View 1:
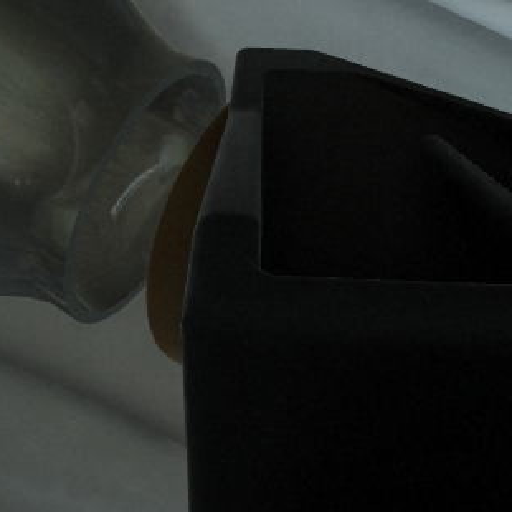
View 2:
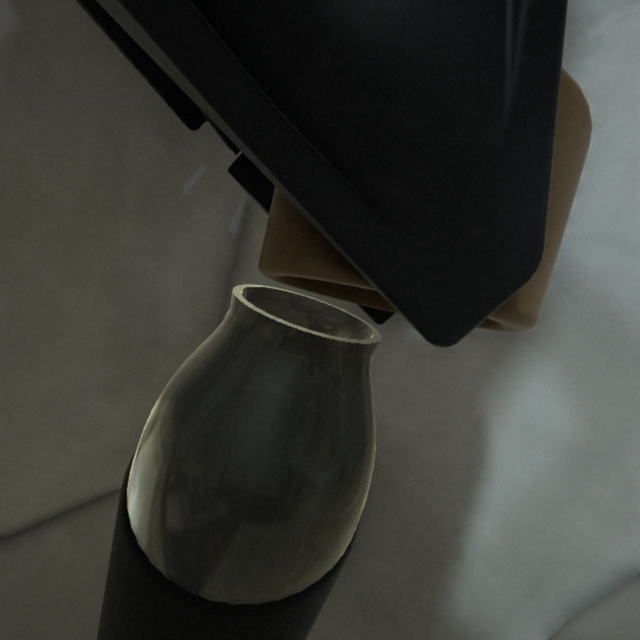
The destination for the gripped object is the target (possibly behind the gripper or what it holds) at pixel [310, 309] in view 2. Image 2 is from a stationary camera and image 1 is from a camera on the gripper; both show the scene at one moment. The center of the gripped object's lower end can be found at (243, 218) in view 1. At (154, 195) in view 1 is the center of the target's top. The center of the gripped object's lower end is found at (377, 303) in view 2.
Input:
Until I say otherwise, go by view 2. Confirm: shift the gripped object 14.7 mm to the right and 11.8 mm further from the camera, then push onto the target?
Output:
No. That move goes the wrong way. Swing the gripped object's tail end 6.5° to the right and 10.3° nearer to the camera, pivoting on its leading end. Move the gripped object 14.7 mm to the left and 11.8 mm further from the camera. Then slide it straight on.

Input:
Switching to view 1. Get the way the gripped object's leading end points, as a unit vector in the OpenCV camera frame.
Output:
[-0.82, -0.36, 0.44]

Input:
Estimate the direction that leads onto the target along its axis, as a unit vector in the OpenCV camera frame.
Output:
[-0.87, -0.43, 0.25]

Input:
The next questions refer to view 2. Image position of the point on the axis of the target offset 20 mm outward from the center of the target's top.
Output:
(334, 236)

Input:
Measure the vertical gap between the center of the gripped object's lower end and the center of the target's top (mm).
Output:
8.7 mm

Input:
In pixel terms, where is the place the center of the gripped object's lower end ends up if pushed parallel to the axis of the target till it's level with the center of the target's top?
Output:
(362, 340)

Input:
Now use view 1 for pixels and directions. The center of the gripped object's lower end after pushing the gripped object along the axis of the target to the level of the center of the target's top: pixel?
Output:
(198, 195)

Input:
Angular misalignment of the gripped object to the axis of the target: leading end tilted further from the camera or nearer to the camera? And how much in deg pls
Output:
further, 12.0°
